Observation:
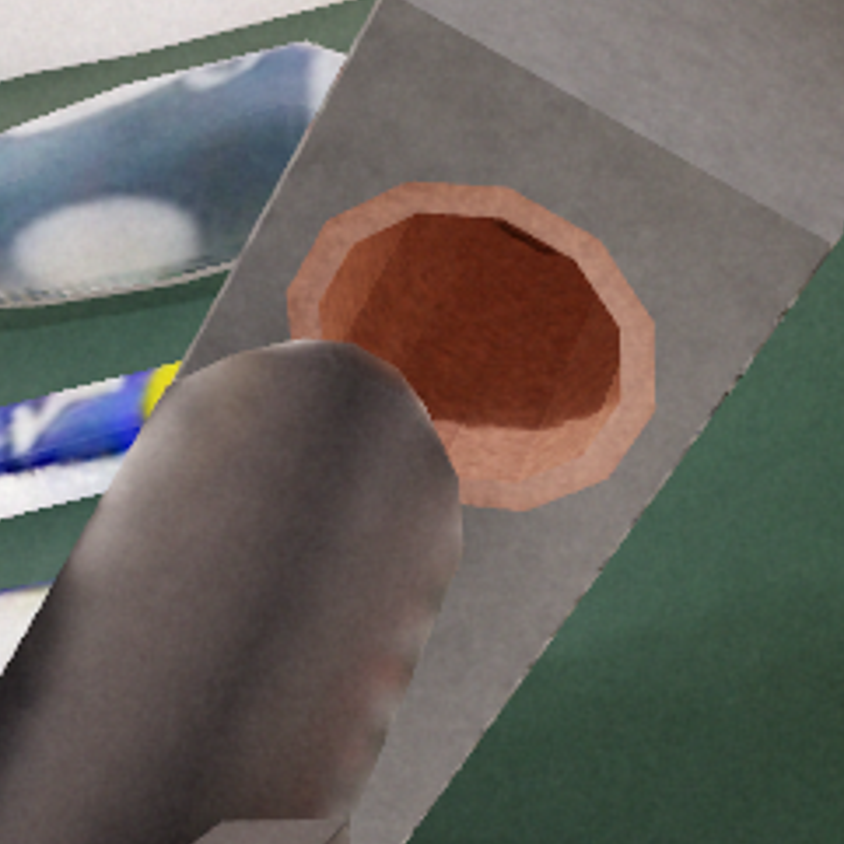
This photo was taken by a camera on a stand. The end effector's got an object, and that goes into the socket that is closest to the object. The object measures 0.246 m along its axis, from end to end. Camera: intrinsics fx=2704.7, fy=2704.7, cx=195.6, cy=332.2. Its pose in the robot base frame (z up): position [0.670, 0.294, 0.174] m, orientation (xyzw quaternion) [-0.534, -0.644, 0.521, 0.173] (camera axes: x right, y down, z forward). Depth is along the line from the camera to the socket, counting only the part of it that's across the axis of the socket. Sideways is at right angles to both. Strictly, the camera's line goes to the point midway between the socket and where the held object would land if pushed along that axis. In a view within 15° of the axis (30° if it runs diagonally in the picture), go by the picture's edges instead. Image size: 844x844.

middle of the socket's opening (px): (468, 350)
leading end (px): (335, 420)
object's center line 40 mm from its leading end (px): (155, 789)
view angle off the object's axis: 37.8 degrees
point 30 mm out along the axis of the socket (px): (360, 570)
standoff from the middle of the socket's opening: 0.0199 m
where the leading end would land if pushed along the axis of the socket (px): (409, 284)
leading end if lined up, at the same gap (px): (399, 491)
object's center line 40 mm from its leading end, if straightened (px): (142, 773)

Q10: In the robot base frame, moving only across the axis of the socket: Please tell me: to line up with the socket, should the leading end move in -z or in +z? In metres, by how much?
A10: -z, 0.0065 m

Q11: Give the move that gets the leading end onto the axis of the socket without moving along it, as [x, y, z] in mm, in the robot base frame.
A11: [-0.1, 2.8, -6.5]

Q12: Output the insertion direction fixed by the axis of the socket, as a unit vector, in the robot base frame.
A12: [-1.00, -0.05, 0.00]

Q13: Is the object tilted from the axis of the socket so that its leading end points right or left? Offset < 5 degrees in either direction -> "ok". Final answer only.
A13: ok

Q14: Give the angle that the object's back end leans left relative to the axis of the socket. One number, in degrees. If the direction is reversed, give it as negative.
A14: -1.6

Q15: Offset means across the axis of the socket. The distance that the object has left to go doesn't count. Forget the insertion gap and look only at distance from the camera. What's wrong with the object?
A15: Too close to the camera.

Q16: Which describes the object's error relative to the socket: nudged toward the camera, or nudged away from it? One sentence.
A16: It's nudged toward the camera.

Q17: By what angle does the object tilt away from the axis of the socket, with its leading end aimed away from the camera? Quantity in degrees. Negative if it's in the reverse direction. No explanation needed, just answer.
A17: -0.9
